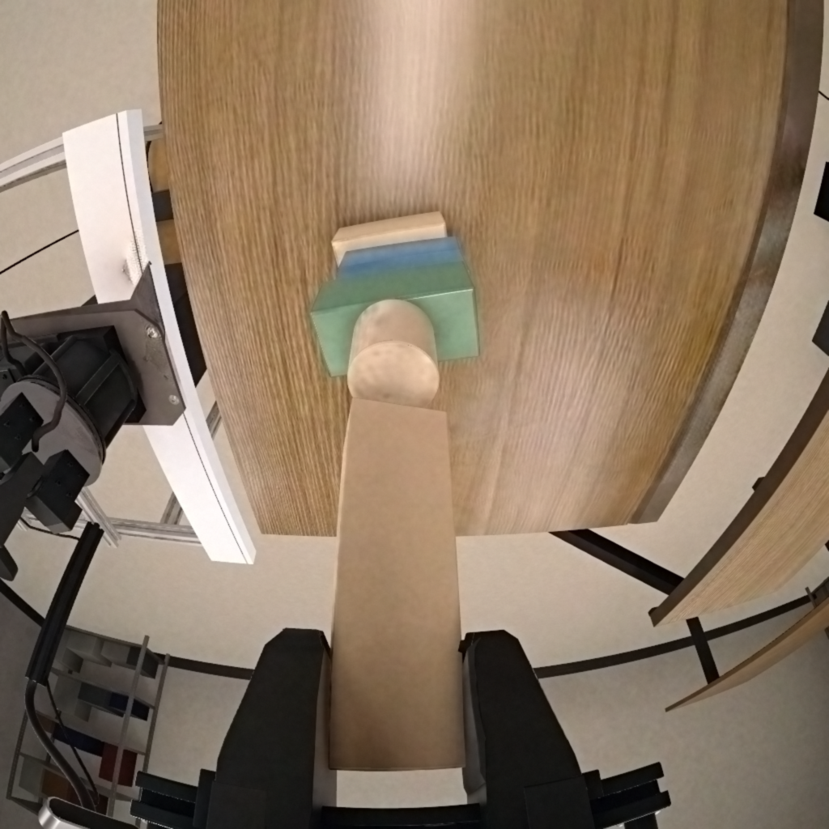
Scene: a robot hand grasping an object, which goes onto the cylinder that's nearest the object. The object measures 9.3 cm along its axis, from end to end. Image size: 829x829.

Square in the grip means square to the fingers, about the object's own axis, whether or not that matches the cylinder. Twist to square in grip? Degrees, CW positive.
-13°
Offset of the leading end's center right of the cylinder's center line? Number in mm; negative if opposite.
0.2
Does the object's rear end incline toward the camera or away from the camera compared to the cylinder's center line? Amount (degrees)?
6° away
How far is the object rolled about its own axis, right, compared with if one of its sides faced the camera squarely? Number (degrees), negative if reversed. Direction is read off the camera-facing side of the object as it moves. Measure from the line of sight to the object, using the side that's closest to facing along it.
12
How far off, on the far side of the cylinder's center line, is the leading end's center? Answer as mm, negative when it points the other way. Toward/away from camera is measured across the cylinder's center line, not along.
6.6
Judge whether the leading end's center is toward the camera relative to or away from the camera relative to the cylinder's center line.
Away
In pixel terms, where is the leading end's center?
(393, 425)
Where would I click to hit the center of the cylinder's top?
(393, 382)
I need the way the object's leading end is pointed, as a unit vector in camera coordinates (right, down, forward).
[-0.04, -0.71, 0.70]
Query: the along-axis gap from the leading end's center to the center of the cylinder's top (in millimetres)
12.8
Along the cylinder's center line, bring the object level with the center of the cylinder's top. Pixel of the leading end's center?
(393, 399)
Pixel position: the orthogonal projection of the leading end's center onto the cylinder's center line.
(393, 408)
